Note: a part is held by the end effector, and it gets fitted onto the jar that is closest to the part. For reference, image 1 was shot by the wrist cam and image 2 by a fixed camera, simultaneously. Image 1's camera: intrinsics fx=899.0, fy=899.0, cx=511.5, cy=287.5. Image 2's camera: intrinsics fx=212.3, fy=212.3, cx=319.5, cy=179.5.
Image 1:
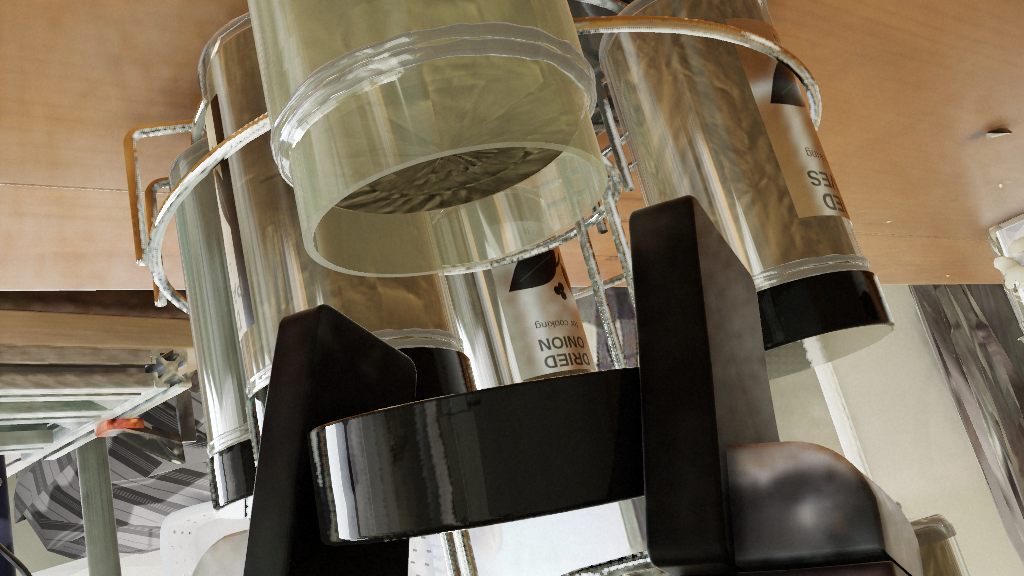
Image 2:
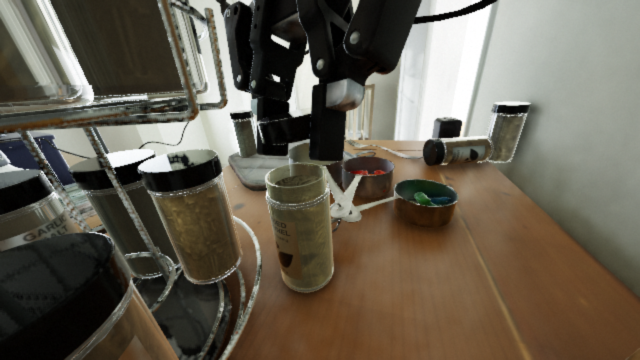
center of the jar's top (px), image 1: [458, 218]
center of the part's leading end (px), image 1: [502, 402]
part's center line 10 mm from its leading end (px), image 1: [517, 488]
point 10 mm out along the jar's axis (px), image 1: [476, 289]
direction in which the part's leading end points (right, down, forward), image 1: [-0.17, -0.97, 0.19]
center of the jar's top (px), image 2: [295, 173]
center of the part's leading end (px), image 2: [298, 133]
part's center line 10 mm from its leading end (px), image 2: [295, 117]
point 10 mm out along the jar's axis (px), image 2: [293, 159]
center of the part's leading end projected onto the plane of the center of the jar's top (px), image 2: [303, 172]
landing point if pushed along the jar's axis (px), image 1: [454, 203]

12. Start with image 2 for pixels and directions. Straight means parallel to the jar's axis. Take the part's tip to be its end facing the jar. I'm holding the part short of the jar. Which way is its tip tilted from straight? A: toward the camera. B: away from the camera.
A

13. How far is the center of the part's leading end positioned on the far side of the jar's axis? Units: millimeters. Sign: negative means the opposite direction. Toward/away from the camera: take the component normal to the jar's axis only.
+1.3

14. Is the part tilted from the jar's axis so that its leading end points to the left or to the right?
right
